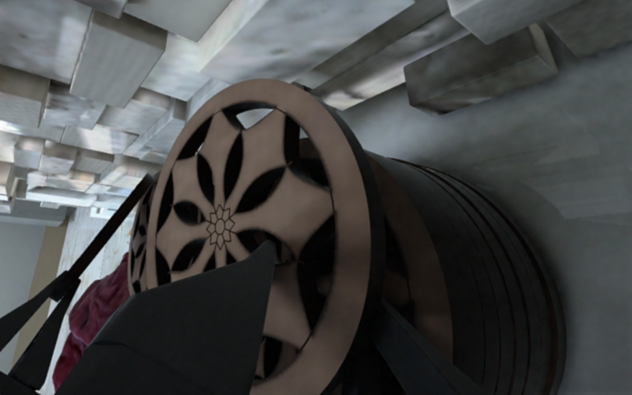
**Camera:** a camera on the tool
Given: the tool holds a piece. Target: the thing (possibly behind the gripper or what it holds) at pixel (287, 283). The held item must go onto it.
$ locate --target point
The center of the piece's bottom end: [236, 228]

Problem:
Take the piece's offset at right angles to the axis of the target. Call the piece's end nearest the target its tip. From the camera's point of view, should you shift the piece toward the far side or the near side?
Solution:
The near side
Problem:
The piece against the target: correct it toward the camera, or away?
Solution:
toward the camera
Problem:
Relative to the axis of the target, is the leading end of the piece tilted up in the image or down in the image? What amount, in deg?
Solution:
2 degrees up
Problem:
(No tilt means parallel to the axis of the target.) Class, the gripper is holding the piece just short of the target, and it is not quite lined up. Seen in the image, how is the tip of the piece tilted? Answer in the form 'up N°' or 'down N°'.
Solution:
up 2°
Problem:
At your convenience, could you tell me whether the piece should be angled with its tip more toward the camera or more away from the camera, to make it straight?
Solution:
Toward
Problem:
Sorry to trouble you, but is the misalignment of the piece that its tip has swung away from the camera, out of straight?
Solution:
Yes
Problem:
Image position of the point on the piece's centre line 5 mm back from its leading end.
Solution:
[228, 227]
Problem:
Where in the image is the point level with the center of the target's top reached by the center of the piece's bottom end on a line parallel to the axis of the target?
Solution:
[276, 233]
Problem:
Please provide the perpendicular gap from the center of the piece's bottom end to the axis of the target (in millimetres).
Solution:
23.5
